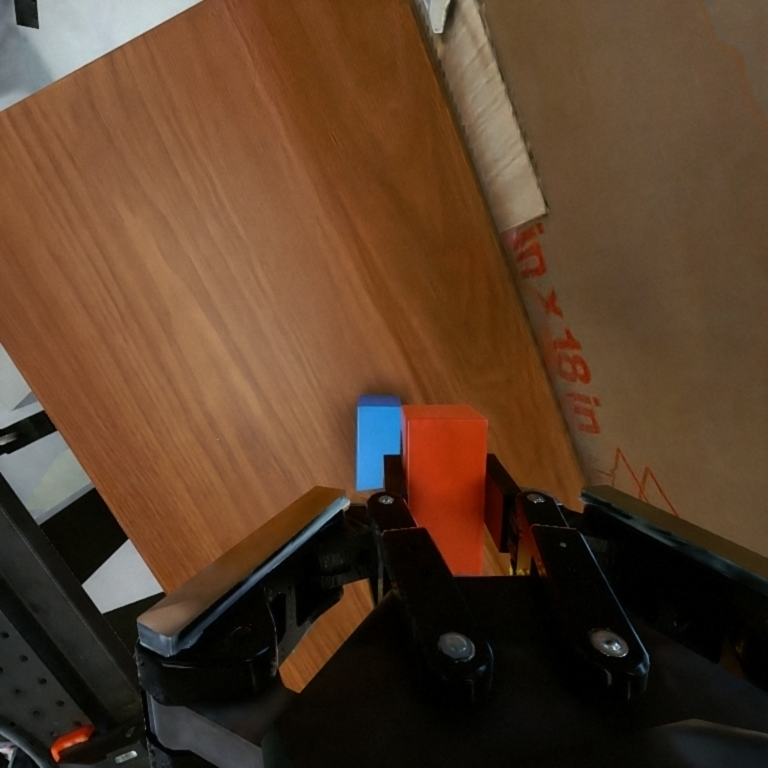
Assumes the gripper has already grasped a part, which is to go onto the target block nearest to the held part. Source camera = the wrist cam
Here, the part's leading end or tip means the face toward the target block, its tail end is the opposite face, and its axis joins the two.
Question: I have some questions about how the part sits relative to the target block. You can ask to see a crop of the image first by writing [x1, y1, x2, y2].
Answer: [220, 270, 530, 580]
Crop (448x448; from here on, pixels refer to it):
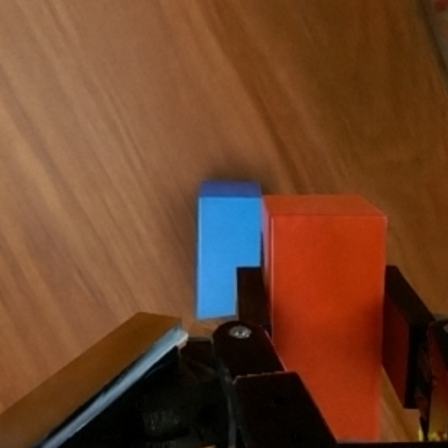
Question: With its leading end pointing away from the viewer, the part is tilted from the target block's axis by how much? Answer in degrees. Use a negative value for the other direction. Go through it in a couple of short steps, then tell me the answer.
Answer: Leading end at (309, 292)
20 mm back along its center line: (319, 317)
If it were straight, that would be at (318, 324)
The difference has a component of 6.8 px toward the viewer
At about 3.42 px/mm, that's 6.8 / 3.42 = 2.0 mm
Its tail end leans asin(2.0 / 20) = 6° that way, so its leading end points away from the viewer
Final answer: 6
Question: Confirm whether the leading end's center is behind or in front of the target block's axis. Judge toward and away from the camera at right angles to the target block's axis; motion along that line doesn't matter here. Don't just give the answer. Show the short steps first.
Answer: Leading end at (309, 292), target block at (228, 260)
Gap along the axis ≈ 86.1 mm
Pushed straight on, it lands at (285, 208)
Its miss has a component of 45.7 px toward the viewer
Scale that way ≈ 2.11 px/mm
Offset = 45.7 / 2.11 = 21.7 mm
Final answer: In front
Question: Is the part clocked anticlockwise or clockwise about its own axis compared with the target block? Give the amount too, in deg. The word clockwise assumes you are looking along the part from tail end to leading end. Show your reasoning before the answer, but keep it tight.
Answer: Across its leading end, its midline runs from (260, 292) to (357, 292)
Matched to the target block, that would run from (260, 291) to (357, 293)
So it's rolled about 2° anticlockwise
Final answer: 2 degrees anticlockwise
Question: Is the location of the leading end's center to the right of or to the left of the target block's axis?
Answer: Right
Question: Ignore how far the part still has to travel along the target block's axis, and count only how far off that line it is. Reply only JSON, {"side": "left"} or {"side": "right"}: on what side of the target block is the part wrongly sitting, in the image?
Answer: {"side": "right"}
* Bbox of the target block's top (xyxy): [195, 195, 263, 322]
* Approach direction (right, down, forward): [0.00, -0.22, 0.98]
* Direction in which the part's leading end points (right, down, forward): [-0.01, -0.12, 0.99]
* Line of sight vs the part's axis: 21 degrees
